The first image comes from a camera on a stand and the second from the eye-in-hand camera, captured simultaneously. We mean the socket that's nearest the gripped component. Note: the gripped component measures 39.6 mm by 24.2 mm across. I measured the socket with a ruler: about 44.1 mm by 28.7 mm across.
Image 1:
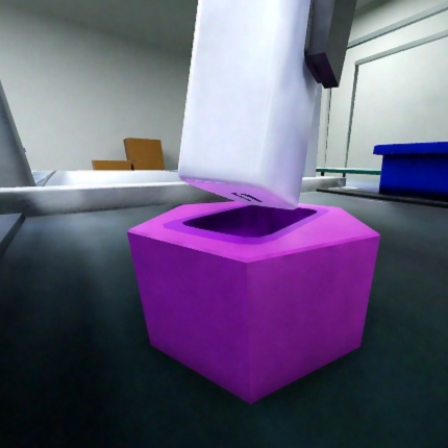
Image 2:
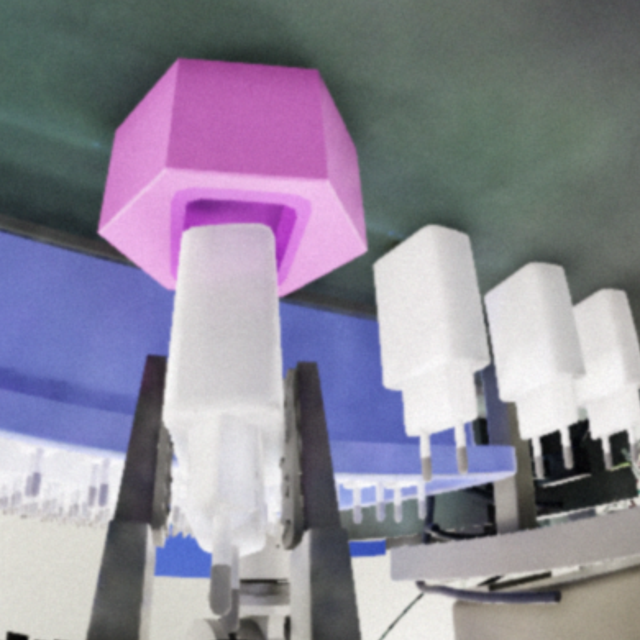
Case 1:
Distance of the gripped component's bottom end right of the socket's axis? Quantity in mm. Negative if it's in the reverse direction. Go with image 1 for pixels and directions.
-3.1
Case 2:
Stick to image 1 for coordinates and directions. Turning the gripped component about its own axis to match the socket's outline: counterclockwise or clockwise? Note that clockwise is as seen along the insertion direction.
Clockwise
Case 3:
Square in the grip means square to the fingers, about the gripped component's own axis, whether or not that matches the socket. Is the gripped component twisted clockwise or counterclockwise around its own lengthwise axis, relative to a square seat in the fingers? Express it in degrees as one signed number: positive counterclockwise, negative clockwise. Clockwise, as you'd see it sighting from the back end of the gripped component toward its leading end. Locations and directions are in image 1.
8
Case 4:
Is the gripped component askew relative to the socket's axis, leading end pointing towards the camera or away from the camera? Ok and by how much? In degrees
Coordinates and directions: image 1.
15° towards
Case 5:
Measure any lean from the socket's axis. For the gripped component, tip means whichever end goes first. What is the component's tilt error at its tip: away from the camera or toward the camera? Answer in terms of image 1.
The tip is off by 15° toward the camera.
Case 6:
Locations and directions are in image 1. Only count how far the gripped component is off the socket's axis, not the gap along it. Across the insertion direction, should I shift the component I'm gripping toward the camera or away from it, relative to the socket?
I should shift it away from the camera.
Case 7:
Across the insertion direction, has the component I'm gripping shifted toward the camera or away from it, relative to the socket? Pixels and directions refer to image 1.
It has shifted toward the camera.
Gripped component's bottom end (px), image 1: [248, 198]
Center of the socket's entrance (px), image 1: [258, 215]
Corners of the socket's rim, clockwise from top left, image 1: [172, 223], [259, 202], [322, 210], [258, 240]
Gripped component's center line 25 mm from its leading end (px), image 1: [261, 112]
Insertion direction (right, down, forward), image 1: [-0.02, 0.94, 0.35]
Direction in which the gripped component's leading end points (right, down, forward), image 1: [-0.16, 0.98, 0.08]
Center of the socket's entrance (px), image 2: [234, 245]
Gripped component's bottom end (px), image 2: [232, 275]
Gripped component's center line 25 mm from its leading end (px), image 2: [231, 347]
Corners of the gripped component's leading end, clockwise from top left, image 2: [178, 224], [273, 218], [279, 318], [197, 322]
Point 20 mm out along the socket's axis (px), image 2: [232, 312]
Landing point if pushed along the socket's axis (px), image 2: [233, 254]
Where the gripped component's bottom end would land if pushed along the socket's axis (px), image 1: [249, 219]
